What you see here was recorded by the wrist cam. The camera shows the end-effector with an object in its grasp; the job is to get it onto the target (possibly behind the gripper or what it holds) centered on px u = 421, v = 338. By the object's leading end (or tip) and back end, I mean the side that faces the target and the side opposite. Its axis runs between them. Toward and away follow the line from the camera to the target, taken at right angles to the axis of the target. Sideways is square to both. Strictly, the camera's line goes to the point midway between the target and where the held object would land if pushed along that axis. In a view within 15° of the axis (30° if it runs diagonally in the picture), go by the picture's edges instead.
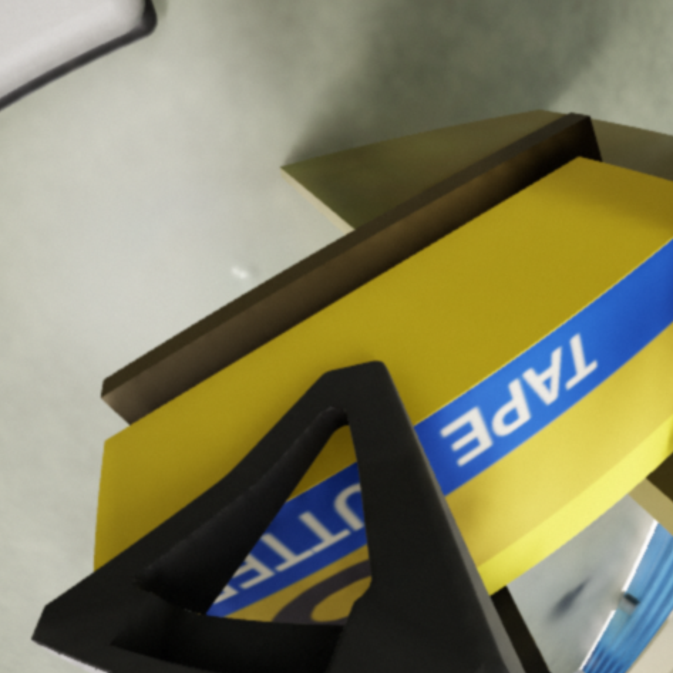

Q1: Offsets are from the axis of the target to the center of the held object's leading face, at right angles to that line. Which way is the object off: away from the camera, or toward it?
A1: away

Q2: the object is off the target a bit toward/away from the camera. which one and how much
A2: away, 5 mm

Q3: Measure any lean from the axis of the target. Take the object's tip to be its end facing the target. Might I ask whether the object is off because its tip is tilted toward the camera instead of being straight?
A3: No

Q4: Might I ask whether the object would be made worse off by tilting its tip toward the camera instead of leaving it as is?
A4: No

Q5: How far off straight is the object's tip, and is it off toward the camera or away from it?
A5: 1.6°, away from the camera

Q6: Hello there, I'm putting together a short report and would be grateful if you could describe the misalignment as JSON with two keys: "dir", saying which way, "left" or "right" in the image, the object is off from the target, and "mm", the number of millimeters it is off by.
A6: {"dir": "left", "mm": 15}
